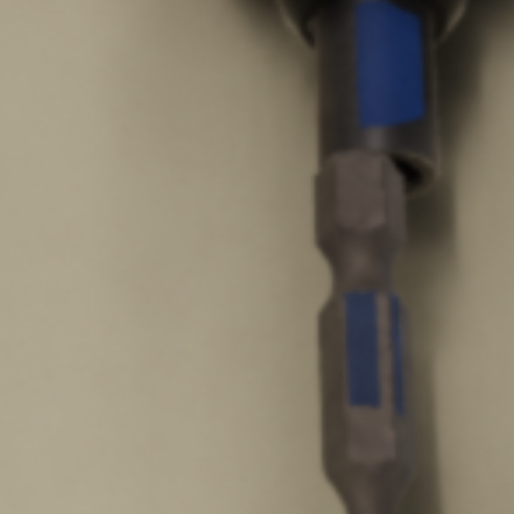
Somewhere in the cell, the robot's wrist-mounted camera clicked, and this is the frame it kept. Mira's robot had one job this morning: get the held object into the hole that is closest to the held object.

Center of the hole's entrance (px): [379, 178]
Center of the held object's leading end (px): [357, 165]
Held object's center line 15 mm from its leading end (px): [364, 342]
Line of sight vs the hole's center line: 64°
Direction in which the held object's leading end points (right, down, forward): [-0.04, -0.97, 0.25]
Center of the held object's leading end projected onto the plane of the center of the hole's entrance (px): [356, 130]
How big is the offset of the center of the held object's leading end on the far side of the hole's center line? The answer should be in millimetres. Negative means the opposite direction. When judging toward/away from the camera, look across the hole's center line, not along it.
-8
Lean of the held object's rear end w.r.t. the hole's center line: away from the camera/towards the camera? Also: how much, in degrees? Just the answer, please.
2° towards
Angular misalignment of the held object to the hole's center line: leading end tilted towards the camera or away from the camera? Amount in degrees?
2° away
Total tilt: 2°
